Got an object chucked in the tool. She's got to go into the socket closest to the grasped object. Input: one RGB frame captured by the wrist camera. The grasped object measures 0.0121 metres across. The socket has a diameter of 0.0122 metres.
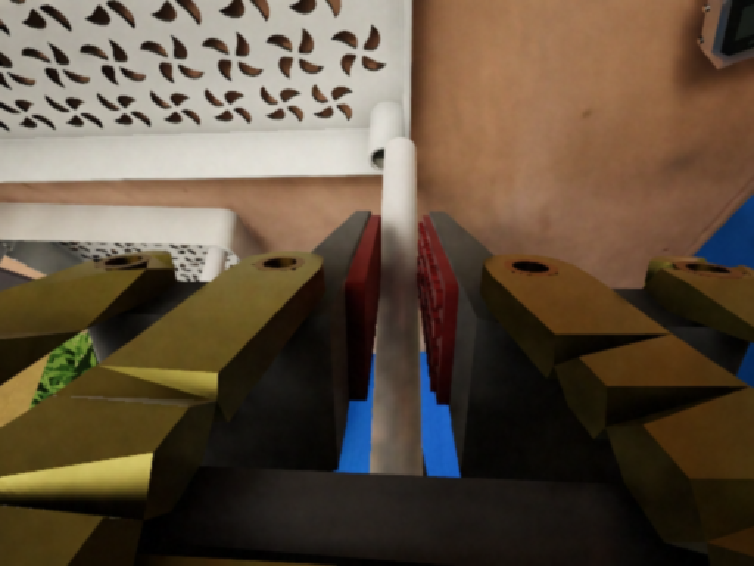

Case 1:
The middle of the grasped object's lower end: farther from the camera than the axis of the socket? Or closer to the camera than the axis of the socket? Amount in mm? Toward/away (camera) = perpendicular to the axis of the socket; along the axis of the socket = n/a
10 mm closer

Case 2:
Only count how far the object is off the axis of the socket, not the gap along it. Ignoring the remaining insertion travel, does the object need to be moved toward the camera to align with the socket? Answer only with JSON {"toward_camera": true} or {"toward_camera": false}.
{"toward_camera": false}

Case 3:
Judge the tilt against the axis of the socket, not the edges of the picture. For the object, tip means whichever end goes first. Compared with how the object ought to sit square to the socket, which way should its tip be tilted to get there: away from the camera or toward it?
Toward it

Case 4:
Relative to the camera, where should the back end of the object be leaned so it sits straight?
Away from the camera

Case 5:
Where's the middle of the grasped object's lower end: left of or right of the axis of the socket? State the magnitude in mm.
5 mm right

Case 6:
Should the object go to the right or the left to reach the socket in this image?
The left

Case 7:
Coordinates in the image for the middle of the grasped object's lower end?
(400, 150)

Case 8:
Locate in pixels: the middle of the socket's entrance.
(386, 160)

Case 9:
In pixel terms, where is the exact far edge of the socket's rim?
(386, 170)

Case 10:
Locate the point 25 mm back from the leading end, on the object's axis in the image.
(399, 196)

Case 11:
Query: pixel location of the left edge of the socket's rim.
(372, 159)

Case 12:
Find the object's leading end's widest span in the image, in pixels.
31

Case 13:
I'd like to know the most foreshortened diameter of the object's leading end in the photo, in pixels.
26

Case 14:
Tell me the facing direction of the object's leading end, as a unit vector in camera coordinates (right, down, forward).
[0.04, -0.85, 0.52]

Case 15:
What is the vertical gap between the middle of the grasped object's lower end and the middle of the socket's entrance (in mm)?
4

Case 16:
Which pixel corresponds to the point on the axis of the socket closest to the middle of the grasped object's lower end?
(386, 167)

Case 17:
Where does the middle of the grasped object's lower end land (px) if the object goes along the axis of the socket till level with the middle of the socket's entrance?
(400, 142)

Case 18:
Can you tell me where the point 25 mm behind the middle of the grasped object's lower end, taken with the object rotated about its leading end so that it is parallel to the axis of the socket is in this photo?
(399, 204)

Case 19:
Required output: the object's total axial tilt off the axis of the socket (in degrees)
9
